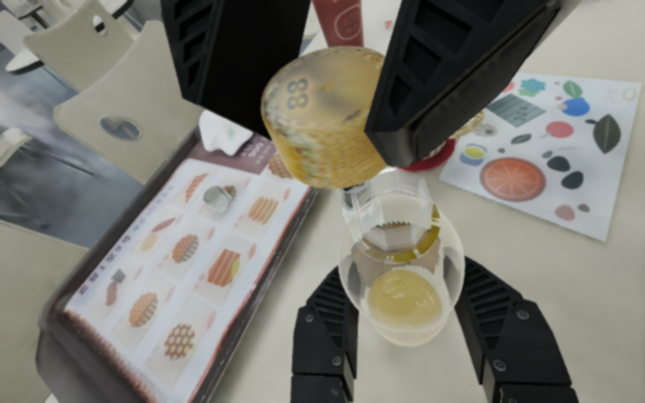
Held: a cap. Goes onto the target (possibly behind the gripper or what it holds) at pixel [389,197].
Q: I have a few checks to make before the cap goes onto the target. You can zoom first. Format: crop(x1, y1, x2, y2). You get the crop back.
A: crop(260, 30, 520, 290)
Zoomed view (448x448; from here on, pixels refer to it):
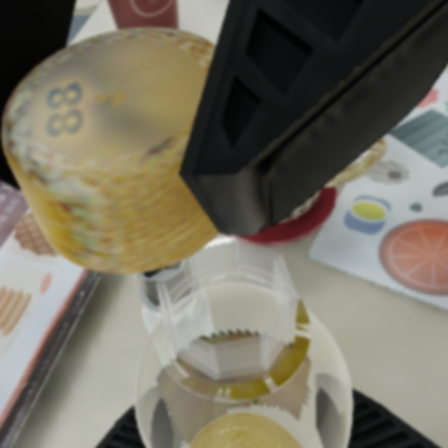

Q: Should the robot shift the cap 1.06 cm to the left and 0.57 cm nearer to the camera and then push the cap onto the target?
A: Not yet. That move goes the wrong way. Tilt the cap's upper end 4° to the left and 2° further from the camera, pivoting on its bottom. Shift the cap 1.06 cm to the right and 0.57 cm nearer to the camera. Then push it straight on.

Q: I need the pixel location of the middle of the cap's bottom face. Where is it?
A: (134, 190)

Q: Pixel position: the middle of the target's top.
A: (222, 288)

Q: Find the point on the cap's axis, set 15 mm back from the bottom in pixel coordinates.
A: (116, 106)

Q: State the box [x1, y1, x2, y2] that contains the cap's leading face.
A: [38, 122, 239, 276]

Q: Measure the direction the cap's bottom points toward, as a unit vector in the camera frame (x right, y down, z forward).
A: [0.20, 0.50, 0.84]

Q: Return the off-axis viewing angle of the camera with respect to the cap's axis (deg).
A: 44°

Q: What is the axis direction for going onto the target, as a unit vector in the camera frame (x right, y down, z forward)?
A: [0.27, 0.52, 0.81]

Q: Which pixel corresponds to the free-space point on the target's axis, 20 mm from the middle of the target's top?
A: (213, 216)

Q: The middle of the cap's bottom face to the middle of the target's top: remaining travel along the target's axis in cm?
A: 2.37 cm

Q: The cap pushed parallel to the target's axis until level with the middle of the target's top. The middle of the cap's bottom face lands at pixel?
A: (161, 276)
